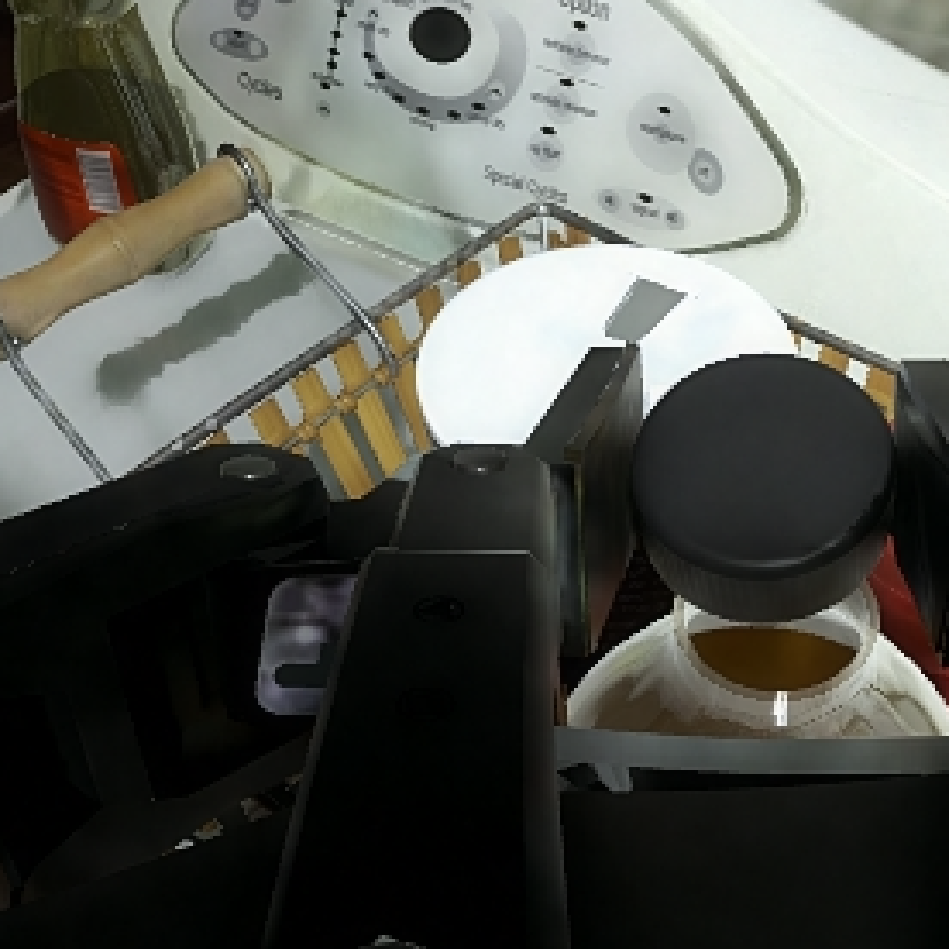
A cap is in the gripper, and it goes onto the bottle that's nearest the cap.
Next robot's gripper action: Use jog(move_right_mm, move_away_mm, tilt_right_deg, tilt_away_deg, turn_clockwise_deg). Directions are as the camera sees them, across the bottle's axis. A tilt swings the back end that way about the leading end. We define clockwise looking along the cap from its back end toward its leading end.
jog(2.7, -4.0, 3, 12, 0)
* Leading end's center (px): (766, 511)
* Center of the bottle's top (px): (776, 613)
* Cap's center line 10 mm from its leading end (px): (765, 469)
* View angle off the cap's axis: 28°
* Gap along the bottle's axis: 15.4 mm
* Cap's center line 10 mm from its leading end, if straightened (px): (773, 455)
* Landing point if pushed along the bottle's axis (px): (757, 585)
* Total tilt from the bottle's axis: 12°
